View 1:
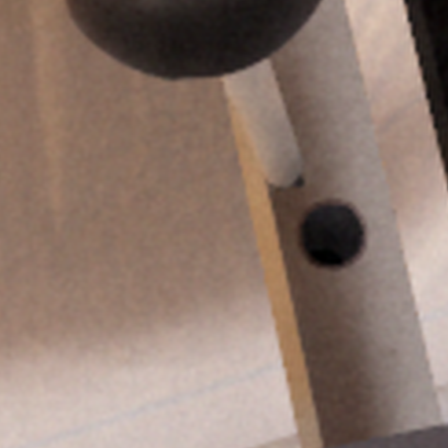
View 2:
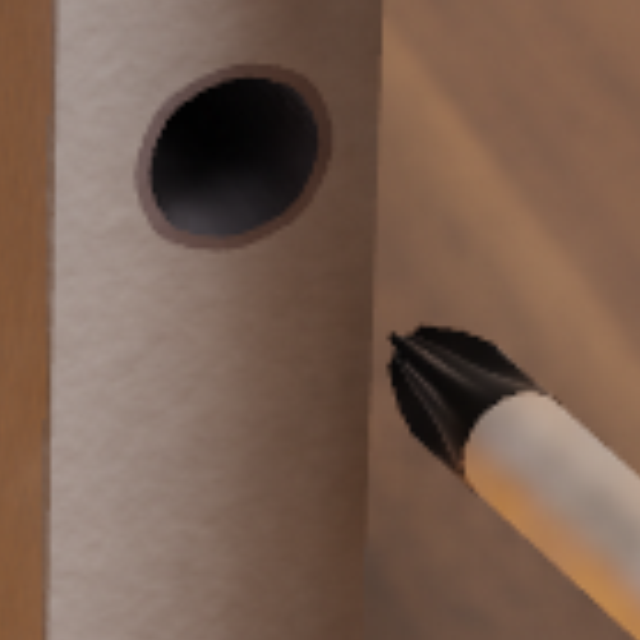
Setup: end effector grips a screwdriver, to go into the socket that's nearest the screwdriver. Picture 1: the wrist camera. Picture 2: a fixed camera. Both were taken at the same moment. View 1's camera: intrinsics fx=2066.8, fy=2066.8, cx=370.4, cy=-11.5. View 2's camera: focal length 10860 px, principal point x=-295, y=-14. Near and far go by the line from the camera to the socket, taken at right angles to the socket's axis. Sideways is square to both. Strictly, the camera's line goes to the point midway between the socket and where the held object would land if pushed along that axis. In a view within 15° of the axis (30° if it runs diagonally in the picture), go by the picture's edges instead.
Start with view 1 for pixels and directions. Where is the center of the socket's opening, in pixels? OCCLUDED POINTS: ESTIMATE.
x=332, y=234
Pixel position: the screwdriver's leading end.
x=288, y=181
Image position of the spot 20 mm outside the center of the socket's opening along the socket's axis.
x=341, y=202
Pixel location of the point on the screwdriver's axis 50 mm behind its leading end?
x=256, y=94
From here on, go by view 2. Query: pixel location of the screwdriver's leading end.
x=406, y=347
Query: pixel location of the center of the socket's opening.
x=233, y=157
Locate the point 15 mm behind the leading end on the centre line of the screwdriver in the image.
x=554, y=483
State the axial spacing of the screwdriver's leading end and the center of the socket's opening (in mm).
10 mm
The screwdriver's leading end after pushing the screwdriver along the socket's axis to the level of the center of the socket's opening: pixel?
x=335, y=256
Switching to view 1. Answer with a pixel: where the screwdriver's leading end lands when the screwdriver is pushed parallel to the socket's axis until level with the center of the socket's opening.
x=285, y=197
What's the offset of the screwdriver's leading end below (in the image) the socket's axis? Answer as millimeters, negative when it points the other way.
-5
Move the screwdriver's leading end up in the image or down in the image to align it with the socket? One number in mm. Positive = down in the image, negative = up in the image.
5
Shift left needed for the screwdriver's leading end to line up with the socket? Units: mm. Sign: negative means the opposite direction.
-7
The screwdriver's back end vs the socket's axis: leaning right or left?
left
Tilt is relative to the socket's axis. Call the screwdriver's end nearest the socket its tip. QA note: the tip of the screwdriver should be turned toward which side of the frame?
Left
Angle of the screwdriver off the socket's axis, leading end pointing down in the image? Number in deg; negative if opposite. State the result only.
-1.9
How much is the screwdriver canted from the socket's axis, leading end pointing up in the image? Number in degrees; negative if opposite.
1.9
